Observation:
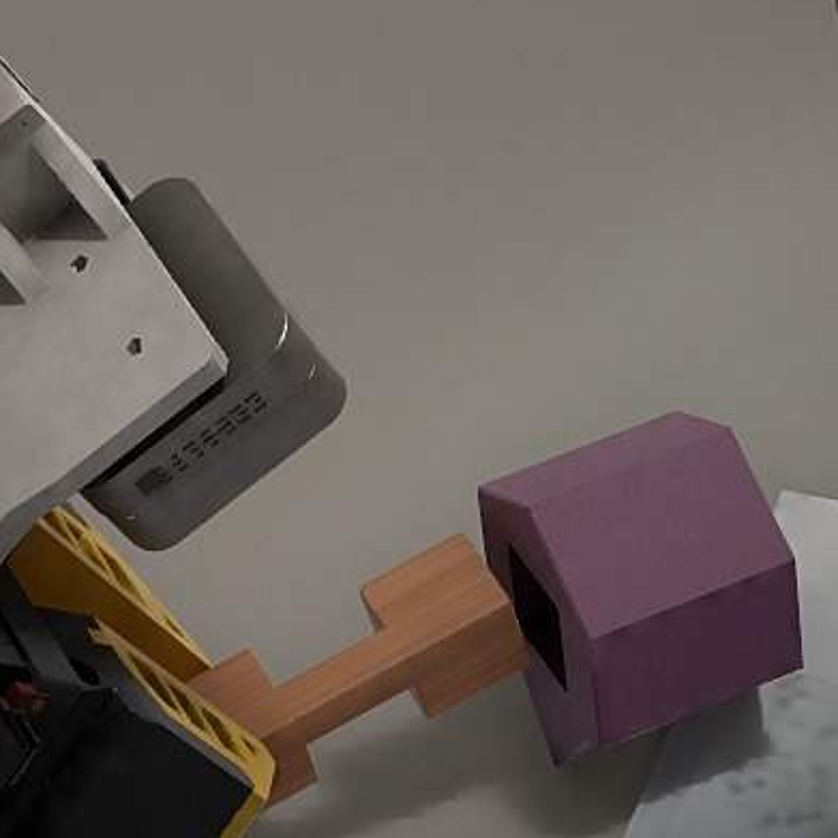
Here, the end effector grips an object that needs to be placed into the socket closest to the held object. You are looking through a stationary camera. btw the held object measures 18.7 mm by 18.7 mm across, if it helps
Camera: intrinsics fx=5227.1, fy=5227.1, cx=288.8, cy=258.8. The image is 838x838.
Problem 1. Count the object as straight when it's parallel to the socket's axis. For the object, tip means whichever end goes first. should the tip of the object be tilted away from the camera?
yes
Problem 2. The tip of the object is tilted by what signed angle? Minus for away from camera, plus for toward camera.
+8°
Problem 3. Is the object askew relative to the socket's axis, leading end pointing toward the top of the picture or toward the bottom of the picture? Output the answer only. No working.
up
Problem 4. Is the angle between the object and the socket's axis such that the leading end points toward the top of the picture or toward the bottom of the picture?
up
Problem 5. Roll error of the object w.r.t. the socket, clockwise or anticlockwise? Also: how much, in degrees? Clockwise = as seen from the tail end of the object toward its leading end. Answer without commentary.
6 degrees clockwise
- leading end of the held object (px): [498, 596]
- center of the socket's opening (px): [537, 617]
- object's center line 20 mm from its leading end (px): [395, 652]
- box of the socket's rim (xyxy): [506, 538, 568, 695]
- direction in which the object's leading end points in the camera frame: [0.87, -0.47, 0.12]
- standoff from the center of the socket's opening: 4.6 mm
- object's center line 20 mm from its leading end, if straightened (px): [391, 637]
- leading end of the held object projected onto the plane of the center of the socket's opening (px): [522, 586]
